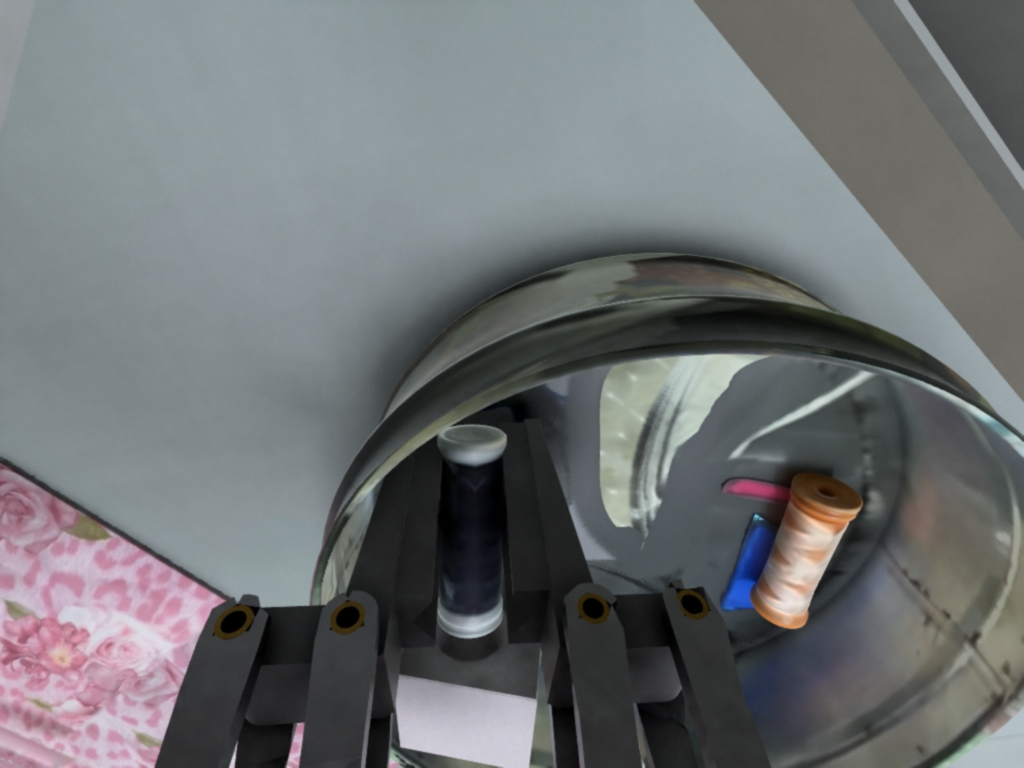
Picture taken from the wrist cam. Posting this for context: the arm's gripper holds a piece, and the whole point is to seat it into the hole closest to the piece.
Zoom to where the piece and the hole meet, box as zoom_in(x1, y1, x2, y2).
zoom_in(300, 430, 630, 760)
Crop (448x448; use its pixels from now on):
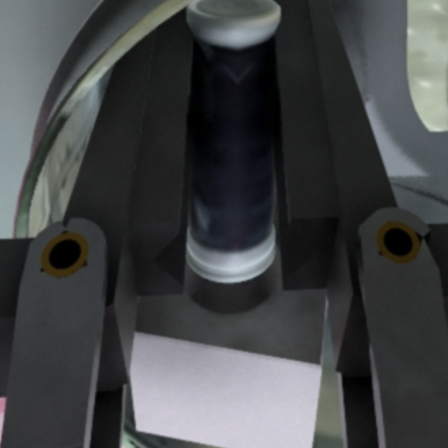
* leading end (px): [230, 252]
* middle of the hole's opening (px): [231, 263]
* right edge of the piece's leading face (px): [275, 251]
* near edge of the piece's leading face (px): [230, 285]
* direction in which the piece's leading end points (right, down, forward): [-0.03, 0.98, 0.19]
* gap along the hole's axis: 4.1 mm
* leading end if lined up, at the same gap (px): [231, 252]
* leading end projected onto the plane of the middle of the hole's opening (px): [230, 264]
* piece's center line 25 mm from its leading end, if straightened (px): [231, 172]
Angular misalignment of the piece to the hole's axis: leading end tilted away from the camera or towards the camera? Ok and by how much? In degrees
16 deg towards
